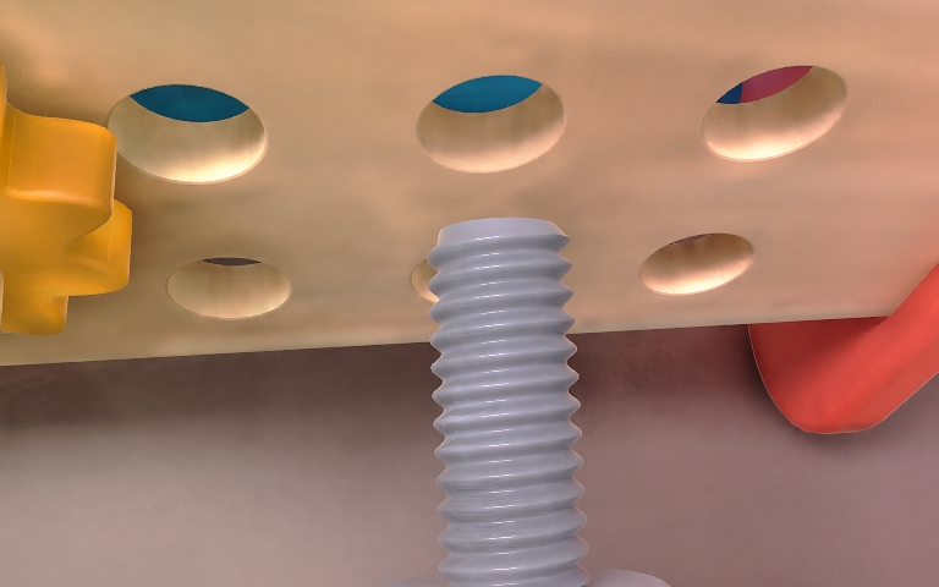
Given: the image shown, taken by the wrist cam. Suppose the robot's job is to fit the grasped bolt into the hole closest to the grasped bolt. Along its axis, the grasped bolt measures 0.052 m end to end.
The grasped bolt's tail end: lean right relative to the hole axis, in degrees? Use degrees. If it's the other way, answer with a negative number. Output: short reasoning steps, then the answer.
Leading end at (501, 228)
30 mm back along its center line: (515, 506)
If it were straight, that would be at (539, 490)
The difference has a component of 27.5 px left
At about 9.96 px/mm, that's 27.5 / 9.96 = 2.8 mm
Its tail end leans asin(2.8 / 30) = 5° that way, so its leading end points right
Answer: -5
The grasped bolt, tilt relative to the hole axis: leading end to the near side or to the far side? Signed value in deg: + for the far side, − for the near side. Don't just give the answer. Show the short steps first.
If it were straight, the grasped bolt would be seen about 56° from end-on
It's seen about 79° from end-on
Its tail end leans 79 - 56 = 23° to the far side, so its leading end points to the near side
Answer: -23
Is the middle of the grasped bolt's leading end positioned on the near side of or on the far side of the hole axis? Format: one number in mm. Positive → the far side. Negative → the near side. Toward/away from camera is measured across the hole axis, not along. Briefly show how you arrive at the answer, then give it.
Leading end at (501, 228), hole at (491, 126)
Gap along the axis ≈ 14.7 mm
Pushed straight in, it lands at (486, 125)
Its miss has a component of 1.6 px to the near side
Scale that way ≈ 5.49 px/mm
Offset = 1.6 / 5.49 = 0.3 mm
Answer: -0.3
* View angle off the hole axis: 50°
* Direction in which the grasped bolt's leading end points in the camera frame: [-0.04, -0.99, 0.13]
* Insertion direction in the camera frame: [-0.10, -0.86, 0.50]
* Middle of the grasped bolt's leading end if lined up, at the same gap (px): (506, 229)
